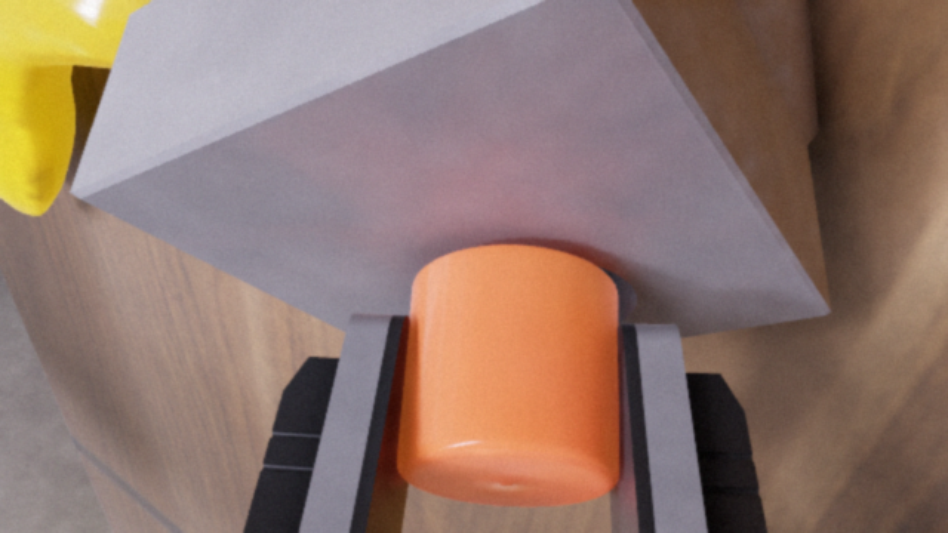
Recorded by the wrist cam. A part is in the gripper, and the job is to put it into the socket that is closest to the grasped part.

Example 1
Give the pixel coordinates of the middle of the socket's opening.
(536, 301)

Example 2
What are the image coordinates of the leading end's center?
(514, 296)

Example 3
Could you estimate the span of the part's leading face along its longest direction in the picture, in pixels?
205 px

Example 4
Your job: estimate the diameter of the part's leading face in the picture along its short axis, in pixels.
94 px

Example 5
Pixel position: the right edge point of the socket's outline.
(636, 305)

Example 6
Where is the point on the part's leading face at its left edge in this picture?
(412, 292)

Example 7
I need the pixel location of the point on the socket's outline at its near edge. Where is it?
(539, 256)

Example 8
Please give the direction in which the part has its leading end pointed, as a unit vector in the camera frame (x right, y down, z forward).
[0.06, -0.87, 0.49]

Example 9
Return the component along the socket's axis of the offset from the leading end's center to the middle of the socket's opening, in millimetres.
2.9 mm

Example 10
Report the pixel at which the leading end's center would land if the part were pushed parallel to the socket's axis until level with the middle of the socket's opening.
(515, 276)

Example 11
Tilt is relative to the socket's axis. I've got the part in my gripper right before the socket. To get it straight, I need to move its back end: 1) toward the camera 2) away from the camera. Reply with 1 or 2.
2

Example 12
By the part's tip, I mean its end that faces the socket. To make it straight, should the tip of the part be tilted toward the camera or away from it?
The tip should be tilted 3° toward the camera.

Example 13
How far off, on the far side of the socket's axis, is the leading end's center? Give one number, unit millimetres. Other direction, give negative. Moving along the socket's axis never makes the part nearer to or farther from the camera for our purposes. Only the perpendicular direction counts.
-8.0
